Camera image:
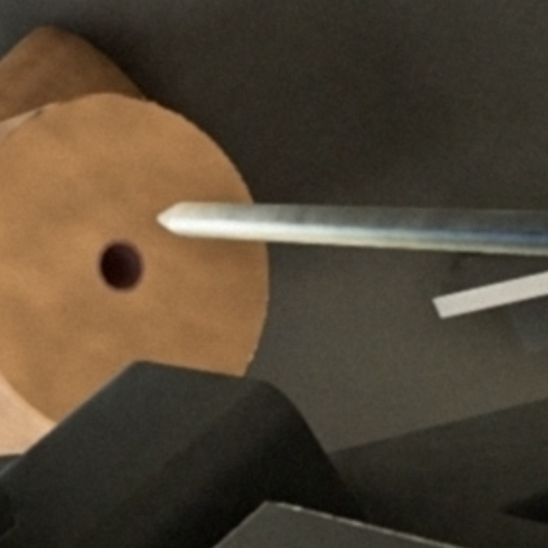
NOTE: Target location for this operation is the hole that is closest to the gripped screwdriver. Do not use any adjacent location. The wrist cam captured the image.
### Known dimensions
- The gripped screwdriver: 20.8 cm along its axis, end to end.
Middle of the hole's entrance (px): (120, 266)
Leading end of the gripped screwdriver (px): (160, 218)
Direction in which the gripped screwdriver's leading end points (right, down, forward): [-0.43, 0.07, 0.90]
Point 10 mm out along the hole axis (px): (160, 257)
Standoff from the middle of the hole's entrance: 5.6 mm
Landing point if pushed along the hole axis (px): (138, 223)
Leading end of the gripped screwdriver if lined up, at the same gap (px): (142, 261)
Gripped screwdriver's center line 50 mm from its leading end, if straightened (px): (395, 161)
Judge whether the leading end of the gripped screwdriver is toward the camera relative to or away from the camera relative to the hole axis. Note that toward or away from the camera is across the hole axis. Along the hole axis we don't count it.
Away
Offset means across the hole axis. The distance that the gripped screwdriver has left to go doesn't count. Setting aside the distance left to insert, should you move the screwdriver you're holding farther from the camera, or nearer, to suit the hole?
Nearer
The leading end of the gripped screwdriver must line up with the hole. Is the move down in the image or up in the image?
Down
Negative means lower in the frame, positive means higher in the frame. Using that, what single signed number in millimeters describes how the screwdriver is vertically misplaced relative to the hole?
+4.6 mm
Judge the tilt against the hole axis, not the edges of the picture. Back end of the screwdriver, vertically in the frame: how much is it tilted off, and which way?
8°, down
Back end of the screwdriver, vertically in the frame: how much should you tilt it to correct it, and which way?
8°, up
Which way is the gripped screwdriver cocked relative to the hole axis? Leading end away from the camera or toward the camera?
Away
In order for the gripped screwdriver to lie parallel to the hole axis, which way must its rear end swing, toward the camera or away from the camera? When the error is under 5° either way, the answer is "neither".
neither
